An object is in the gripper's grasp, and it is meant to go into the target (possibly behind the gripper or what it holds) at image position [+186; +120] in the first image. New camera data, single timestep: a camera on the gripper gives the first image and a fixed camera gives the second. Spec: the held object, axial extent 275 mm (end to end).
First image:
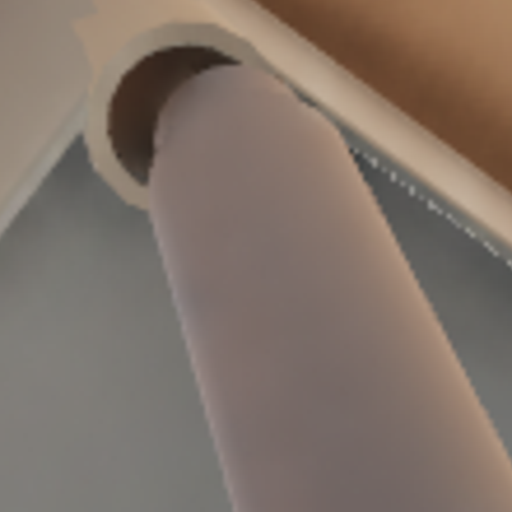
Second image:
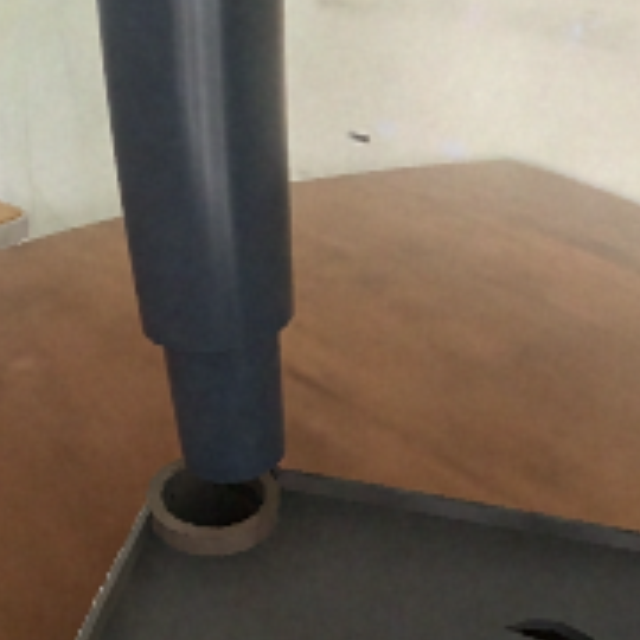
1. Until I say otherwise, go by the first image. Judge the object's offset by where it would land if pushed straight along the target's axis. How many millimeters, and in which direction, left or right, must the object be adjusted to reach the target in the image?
2.5 mm, left

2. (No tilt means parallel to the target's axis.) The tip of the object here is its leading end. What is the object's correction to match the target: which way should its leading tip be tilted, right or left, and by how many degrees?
Left, 7 degrees

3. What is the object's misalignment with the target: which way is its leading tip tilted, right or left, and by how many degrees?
Right, 7 degrees
